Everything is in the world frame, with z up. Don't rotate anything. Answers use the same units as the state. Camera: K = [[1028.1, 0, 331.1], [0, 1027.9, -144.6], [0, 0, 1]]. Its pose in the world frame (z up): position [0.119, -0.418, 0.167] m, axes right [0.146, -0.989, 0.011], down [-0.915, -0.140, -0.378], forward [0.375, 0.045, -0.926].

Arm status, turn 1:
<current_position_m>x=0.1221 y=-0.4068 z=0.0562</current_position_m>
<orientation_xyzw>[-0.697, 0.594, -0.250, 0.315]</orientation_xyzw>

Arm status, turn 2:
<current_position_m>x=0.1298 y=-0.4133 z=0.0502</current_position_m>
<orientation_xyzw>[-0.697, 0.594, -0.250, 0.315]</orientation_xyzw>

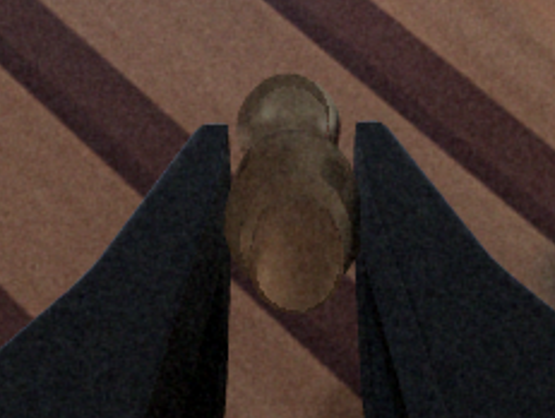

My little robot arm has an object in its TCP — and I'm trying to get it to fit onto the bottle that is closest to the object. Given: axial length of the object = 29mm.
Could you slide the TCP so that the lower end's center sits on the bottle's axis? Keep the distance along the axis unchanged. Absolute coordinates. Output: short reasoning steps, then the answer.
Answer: Now at x=0.1298 y=-0.4133 z=0.0502
Move by x=0.0095 y=0.0027 z=0.0000
x: 0.1298 + 0.0095 = 0.1393
y: -0.4133 + 0.0027 = -0.4106
z: 0.0502 + 0.0000 = 0.0502
So: x=0.1393 y=-0.4106 z=0.0502
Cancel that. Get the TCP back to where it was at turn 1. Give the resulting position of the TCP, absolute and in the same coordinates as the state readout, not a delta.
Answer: x=0.1221 y=-0.4068 z=0.0562
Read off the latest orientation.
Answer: [-0.697, 0.594, -0.250, 0.315]
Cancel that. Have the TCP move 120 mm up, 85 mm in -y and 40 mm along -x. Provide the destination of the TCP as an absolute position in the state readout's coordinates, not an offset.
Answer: x=0.0898 y=-0.4983 z=0.1702
